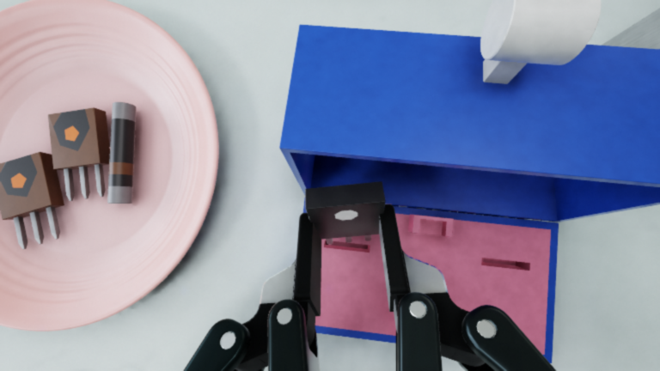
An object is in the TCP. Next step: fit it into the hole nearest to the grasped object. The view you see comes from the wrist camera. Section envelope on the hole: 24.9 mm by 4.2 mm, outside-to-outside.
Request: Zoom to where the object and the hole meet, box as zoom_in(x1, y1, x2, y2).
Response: zoom_in(250, 170, 420, 340)
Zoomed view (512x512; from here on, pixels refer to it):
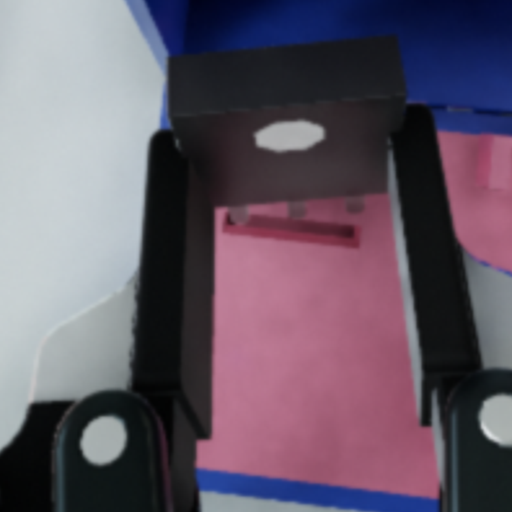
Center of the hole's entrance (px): [291, 229]
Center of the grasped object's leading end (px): [297, 216]
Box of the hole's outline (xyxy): [221, 210, 361, 249]
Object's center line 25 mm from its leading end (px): [292, 163]
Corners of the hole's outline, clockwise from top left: [224, 210], [361, 225], [359, 249], [221, 233]
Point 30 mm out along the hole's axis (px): [292, 256]
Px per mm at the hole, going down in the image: 5.6
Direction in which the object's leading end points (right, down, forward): [0.09, 0.50, 0.86]

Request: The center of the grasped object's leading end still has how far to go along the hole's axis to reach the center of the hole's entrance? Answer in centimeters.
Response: Hard to tell when looking along the axis: roughly 0 to 1.2 cm. A look from the side would settle it.
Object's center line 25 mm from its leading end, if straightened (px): [300, 235]

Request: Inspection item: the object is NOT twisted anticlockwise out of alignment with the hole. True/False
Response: False

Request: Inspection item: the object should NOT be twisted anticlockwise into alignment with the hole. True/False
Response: True

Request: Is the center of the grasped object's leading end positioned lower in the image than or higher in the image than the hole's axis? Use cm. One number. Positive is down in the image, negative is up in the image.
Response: -0.3

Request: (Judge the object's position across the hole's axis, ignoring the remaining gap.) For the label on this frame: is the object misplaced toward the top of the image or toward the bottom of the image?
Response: Top

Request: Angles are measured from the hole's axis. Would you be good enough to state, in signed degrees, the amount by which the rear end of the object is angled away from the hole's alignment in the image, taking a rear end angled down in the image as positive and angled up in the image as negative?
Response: -25.5°

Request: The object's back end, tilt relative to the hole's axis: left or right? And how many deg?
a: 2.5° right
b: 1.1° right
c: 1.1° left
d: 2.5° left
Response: d

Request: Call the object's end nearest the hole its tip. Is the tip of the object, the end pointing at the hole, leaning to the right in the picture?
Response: Yes
